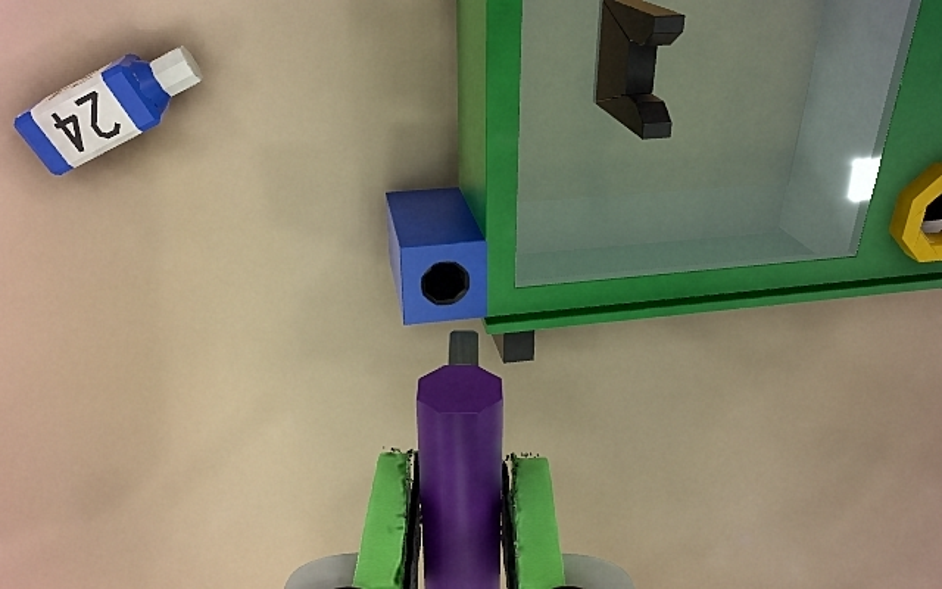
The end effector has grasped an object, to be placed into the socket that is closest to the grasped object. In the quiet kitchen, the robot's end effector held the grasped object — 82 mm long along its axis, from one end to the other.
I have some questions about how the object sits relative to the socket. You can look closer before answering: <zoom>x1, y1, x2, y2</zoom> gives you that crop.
<zoom>320, 220, 550, 450</zoom>
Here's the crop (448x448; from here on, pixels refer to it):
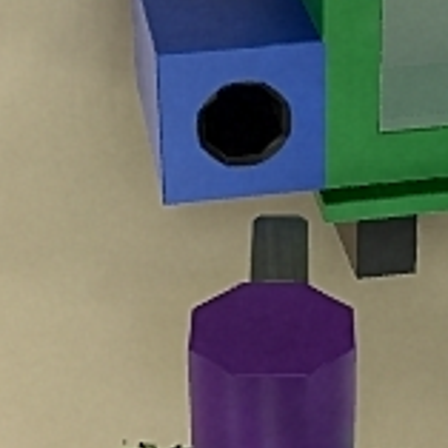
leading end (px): (280, 232)
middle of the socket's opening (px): (244, 124)
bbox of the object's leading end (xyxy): [255, 211, 304, 253]
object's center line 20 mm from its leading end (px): (279, 309)
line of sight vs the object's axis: 31°
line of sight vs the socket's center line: 29°

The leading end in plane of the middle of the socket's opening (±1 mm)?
no
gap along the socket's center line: 34.4 mm
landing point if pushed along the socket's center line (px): (242, 125)
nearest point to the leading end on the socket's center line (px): (281, 231)
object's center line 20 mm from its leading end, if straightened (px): (306, 310)

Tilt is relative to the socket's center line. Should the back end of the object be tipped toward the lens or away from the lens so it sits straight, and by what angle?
Away from the lens, 4°

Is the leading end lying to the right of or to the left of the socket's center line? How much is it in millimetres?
0.3 mm left

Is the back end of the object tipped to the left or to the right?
left
